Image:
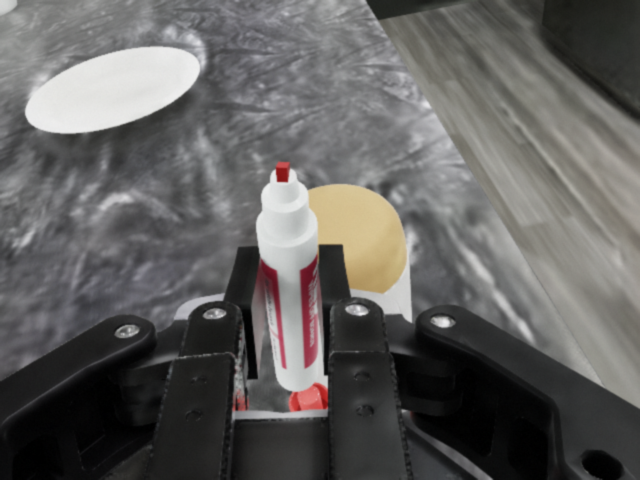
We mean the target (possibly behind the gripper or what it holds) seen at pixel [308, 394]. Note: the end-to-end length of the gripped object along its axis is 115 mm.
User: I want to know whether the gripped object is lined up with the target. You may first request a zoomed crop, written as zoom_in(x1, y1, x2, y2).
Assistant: zoom_in(250, 270, 390, 410)
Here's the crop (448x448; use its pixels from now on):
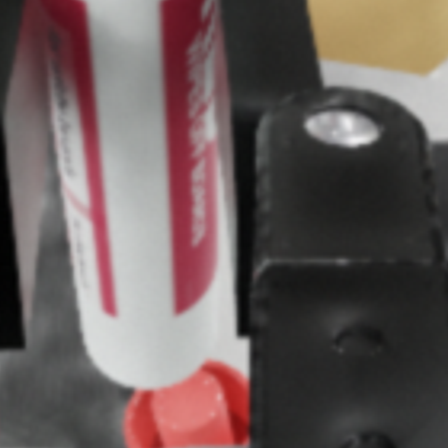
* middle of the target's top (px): (186, 397)
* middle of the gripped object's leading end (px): (150, 327)
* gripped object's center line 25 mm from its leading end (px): (143, 231)
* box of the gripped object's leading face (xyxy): [83, 267, 217, 391]
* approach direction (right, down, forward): [0.14, 0.73, 0.66]
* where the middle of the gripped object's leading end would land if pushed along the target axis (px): (171, 402)
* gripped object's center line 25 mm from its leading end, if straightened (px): (114, 203)

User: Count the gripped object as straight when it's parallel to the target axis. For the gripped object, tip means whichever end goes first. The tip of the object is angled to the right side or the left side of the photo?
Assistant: It is angled to the left side.

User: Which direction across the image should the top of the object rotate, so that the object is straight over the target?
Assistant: Left

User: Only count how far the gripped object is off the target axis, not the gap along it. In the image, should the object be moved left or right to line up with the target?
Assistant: Right

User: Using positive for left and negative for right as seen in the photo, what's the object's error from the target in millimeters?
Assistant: +2.0 mm

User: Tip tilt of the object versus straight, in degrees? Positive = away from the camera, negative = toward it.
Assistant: +11°

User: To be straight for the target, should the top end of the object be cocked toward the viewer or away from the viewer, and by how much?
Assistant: Away from the viewer, 11°
